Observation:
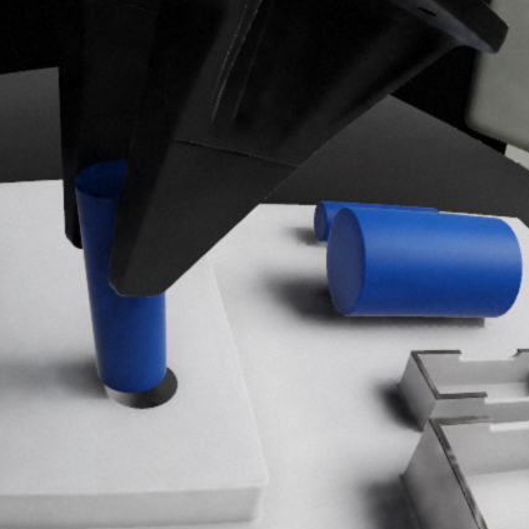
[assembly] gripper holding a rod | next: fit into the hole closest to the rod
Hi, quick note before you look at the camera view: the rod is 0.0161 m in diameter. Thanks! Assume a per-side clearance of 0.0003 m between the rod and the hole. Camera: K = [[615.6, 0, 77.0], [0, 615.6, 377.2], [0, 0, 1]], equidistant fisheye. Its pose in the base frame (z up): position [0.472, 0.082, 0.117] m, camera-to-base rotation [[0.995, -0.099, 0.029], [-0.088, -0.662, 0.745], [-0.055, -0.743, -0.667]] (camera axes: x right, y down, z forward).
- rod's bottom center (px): [132, 369]
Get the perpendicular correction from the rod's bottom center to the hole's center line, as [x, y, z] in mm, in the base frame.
[1.8, -2.2, 0.0]
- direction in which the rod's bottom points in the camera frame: [0.11, 0.71, 0.69]
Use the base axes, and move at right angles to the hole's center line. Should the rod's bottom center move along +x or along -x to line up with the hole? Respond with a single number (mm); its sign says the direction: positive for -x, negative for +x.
-1.8
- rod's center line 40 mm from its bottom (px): [121, 218]
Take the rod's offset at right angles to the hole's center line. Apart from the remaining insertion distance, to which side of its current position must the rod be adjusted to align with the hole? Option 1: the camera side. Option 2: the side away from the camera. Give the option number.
1
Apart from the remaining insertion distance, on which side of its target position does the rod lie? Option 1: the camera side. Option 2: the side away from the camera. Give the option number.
2
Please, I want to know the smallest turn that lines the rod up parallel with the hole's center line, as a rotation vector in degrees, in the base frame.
[-2, 3, 0]
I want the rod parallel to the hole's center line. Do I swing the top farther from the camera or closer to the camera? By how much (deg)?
farther, 3°
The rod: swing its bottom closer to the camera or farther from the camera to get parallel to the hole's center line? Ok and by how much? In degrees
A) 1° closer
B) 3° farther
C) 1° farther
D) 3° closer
D
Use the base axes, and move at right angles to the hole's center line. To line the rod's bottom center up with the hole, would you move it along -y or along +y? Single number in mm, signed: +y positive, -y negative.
-2.2
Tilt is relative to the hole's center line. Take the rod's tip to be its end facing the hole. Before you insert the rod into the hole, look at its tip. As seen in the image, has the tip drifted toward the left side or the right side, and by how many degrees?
The right side, 3 degrees
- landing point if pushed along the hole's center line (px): [132, 377]
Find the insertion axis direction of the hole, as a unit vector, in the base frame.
[0.00, 0.00, -1.00]
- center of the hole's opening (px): [141, 382]
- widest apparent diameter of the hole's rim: 72 px
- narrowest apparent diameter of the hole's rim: 49 px
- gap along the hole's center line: 2.3 mm
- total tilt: 4°
